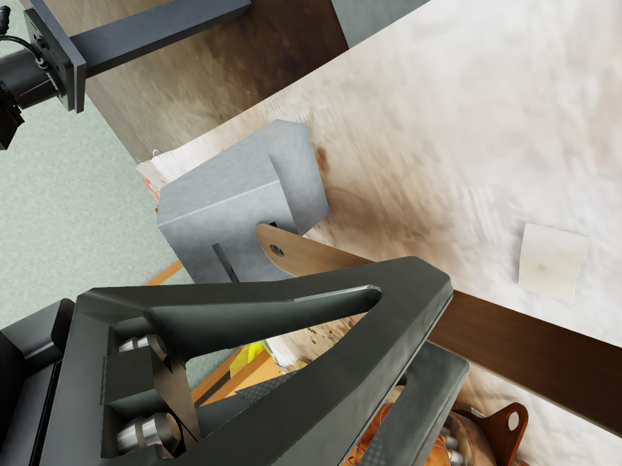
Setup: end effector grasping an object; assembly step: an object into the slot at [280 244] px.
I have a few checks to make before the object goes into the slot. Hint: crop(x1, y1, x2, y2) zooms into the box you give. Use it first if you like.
crop(170, 130, 380, 340)
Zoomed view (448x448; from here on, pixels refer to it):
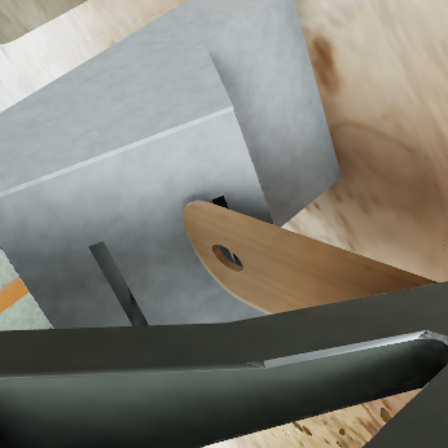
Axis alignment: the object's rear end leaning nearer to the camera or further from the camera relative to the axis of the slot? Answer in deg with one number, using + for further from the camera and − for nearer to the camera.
-12
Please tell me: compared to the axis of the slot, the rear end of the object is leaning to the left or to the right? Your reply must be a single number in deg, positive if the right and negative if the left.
27
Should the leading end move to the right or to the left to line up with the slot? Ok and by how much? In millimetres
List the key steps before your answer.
Leading end at (192, 239), slot at (234, 243)
Gap along the axis ≈ 2.4 mm
Pushed straight in, it lands at (190, 232)
Its miss has a component of 38.5 px to the left
Scale that way ≈ 5.01 px/mm
Offset = 38.5 / 5.01 = 7.7 mm
So: right, 7.7 mm
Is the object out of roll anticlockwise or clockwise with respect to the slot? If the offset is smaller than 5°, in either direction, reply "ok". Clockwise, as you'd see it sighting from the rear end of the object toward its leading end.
ok
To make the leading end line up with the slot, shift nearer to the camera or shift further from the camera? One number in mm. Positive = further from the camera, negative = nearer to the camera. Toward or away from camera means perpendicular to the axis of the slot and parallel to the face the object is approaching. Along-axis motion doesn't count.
6.0
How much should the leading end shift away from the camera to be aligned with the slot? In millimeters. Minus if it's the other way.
6.0
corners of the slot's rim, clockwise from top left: (208, 200), (223, 195), (258, 282), (244, 287)
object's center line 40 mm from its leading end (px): (326, 297)
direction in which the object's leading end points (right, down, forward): [-0.63, -0.21, 0.75]
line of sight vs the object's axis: 35°
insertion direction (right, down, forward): [-0.27, -0.55, 0.79]
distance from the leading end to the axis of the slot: 9.7 mm
